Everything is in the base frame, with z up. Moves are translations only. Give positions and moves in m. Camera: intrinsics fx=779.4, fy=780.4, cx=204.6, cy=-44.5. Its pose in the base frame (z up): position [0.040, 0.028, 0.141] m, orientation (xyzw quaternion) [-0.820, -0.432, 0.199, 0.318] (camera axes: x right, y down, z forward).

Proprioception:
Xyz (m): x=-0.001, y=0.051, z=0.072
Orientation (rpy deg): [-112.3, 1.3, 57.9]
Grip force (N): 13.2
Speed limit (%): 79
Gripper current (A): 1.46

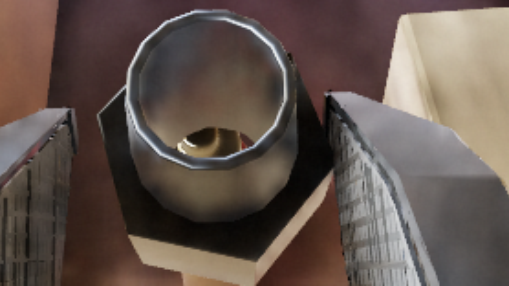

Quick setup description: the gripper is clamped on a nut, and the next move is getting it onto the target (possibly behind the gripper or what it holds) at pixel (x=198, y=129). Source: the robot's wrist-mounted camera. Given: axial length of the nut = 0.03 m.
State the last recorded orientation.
[-112.3, 1.3, 57.9]
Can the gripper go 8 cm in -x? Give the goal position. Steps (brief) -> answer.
Now at x=-0.001, y=0.051, z=0.072
Move by x=-0.080, y=0.000, z=0.000
x: -0.001 - 0.080 = -0.081
y: 0.051 + 0.000 = 0.051
z: 0.072 + 0.000 = 0.072
Answer: x=-0.081, y=0.051, z=0.072
